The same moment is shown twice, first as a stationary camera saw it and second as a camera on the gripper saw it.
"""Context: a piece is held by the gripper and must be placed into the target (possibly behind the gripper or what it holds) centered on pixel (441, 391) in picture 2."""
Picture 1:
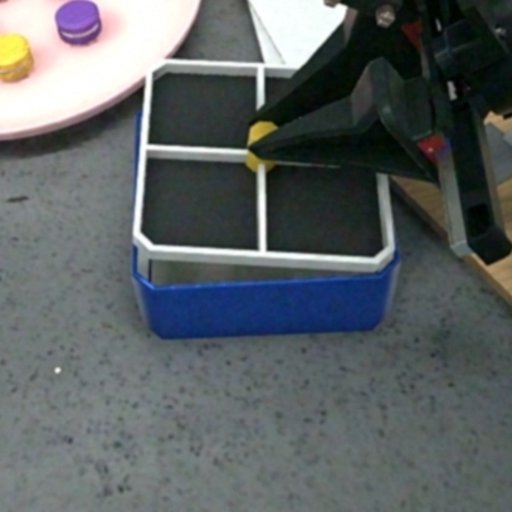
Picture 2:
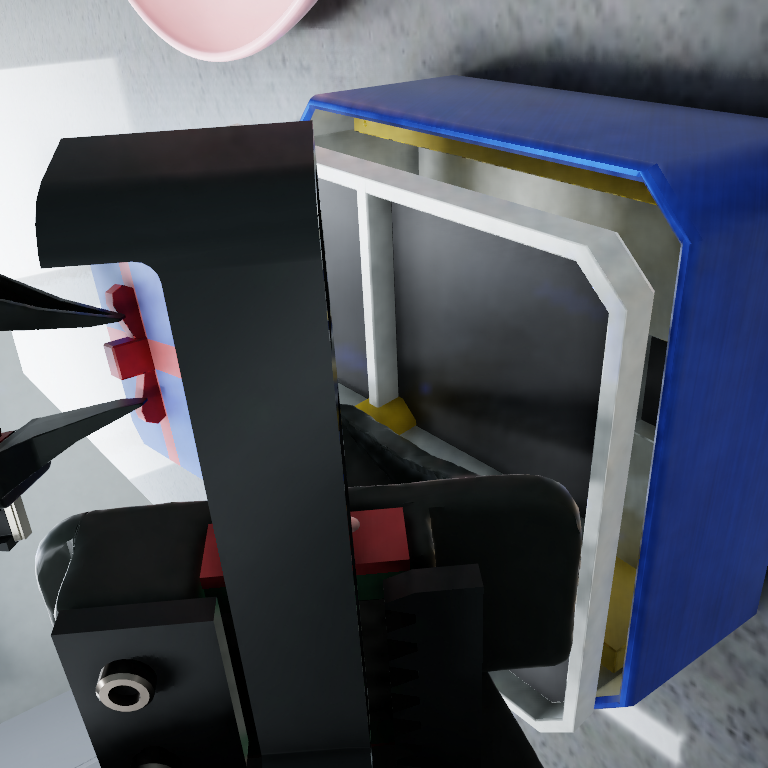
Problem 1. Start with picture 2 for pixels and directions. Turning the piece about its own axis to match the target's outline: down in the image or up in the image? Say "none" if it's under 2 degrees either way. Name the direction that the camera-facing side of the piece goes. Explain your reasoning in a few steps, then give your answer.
Across its leading end, its midline runs from [396, 165] to [410, 592]
Matched to the target, that would run from [385, 162] to [419, 599]
So it's rolled about 3° down in the image
Final answer: Up
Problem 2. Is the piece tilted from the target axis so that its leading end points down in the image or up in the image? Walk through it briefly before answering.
Leading end at [404, 413]
10 mm back along its center line: [371, 432]
If it were straight, that would be at [367, 428]
The difference has a component of 5.7 px down in the image
At about 4.72 px/mm, that's 5.7 / 4.72 = 1.2 mm
Its rear end leans asin(1.2 / 10) = 7° that way, so its leading end points up in the image
Final answer: Up
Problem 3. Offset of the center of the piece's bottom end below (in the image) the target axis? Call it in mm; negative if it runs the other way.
+1.7
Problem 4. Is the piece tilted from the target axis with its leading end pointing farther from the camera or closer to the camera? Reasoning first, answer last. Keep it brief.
Leading end at [404, 413]
10 mm back along its center line: [371, 432]
If it were straight, that would be at [367, 428]
The difference has a component of 1.5 px closer to the camera
At about 2.26 px/mm, that's 1.5 / 2.26 = 0.7 mm
Its rear end leans asin(0.7 / 10) = 4° that way, so its leading end points farther from the camera
Final answer: Farther
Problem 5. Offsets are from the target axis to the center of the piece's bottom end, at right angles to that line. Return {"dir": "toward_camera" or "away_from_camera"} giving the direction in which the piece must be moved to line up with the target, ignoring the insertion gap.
{"dir": "away_from_camera"}
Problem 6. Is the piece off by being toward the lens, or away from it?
Toward the lens, 1.0 mm.
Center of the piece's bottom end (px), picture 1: [259, 164]
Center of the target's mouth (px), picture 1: [256, 179]
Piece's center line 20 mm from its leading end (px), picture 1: [264, 137]
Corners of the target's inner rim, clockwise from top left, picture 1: [139, 103], [362, 84], [398, 273], [135, 287]
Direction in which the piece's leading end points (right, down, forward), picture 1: [0.03, 0.54, 0.84]
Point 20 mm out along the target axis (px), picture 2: [369, 419]
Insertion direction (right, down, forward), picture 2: [0.81, -0.30, 0.51]
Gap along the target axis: 11.8 mm
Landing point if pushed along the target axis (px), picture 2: [446, 396]
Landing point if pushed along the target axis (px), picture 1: [259, 180]
